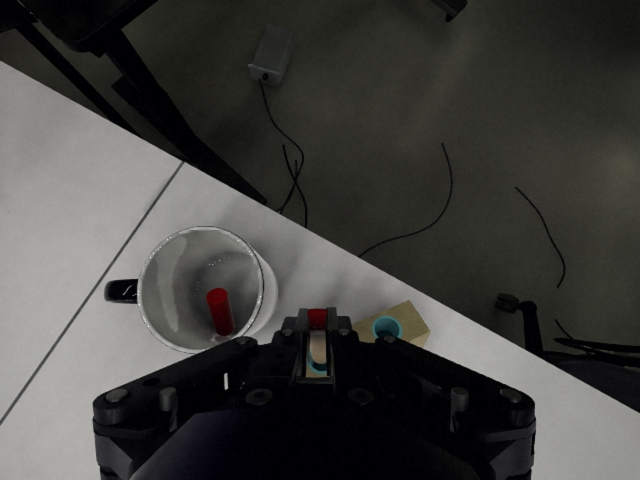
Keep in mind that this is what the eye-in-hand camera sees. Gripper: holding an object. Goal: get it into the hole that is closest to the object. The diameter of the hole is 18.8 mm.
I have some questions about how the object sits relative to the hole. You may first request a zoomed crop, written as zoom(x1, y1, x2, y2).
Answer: zoom(270, 300, 370, 400)
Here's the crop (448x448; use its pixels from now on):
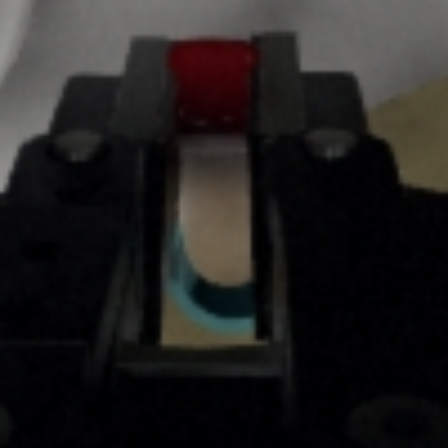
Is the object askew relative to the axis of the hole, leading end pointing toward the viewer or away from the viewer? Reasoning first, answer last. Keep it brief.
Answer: Leading end at (229, 238)
50 mm back along its center line: (220, 158)
If it were straight, that would be at (208, 102)
The difference has a component of 55.4 px toward the viewer
At about 6.98 px/mm, that's 55.4 / 6.98 = 7.9 mm
Its back end leans asin(7.9 / 50) = 9° that way, so its leading end points away from the viewer
Final answer: away
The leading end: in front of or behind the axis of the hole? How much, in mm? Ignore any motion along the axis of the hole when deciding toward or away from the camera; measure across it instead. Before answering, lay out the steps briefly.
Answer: Leading end at (229, 238), hole at (234, 260)
Gap along the axis ≈ 5.6 mm
Pushed straight in, it lands at (231, 250)
Its miss has a component of 10.7 px away from the viewer
Scale that way ≈ 6.03 px/mm
Offset = 10.7 / 6.03 = 1.8 mm
Final answer: behind, 1.8 mm
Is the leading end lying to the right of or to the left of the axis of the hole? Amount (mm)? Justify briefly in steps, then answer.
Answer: Leading end at (229, 238), hole at (234, 260)
Gap along the axis ≈ 5.6 mm
Pushed straight in, it lands at (231, 250)
Its miss has a component of 2.0 px to the left
Scale that way ≈ 6.08 px/mm
Offset = 2.0 / 6.08 = 0.3 mm
Final answer: left, 0.3 mm
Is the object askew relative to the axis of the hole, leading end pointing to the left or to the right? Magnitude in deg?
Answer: left, 1°
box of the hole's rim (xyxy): [177, 205, 291, 319]
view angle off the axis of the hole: 20°
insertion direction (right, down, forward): [0.06, 0.63, 0.77]
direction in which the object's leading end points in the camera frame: [0.03, 0.51, 0.86]
